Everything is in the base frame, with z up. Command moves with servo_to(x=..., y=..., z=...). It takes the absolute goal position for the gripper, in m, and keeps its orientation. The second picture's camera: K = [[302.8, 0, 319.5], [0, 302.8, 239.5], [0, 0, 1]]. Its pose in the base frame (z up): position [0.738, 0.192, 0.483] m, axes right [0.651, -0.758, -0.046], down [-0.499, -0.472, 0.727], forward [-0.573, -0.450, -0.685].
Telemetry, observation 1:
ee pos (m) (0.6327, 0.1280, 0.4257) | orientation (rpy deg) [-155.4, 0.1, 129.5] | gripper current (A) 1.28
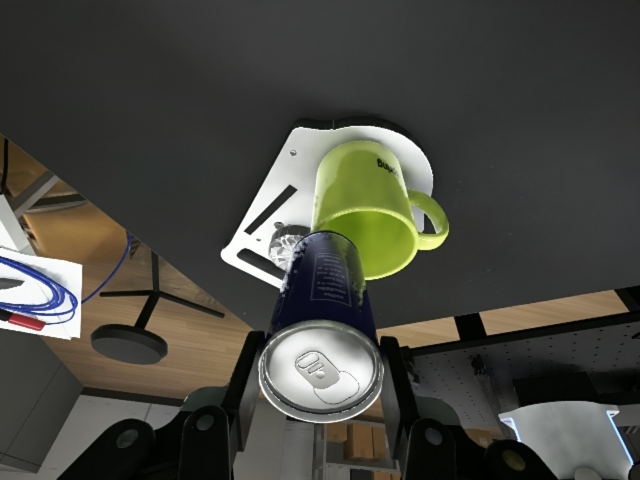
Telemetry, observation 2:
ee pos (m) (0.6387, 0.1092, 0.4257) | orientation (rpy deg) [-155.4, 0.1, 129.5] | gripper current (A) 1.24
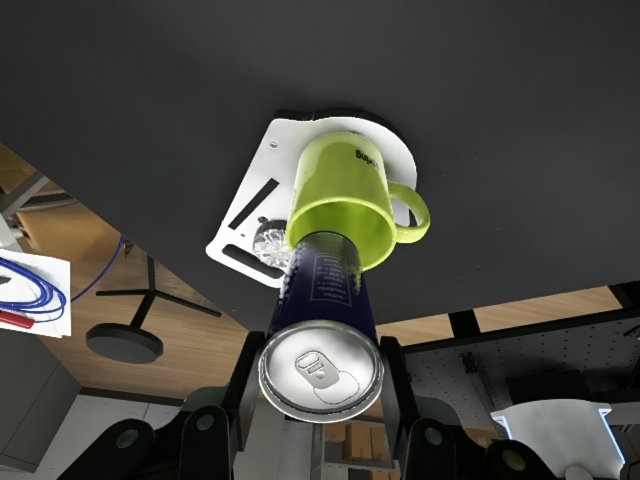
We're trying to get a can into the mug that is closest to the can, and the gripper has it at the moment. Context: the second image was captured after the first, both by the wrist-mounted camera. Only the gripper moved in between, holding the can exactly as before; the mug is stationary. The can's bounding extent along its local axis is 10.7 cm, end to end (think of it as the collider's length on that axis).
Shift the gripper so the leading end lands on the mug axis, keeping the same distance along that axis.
servo_to(x=0.6458, y=0.1008, z=0.4257)
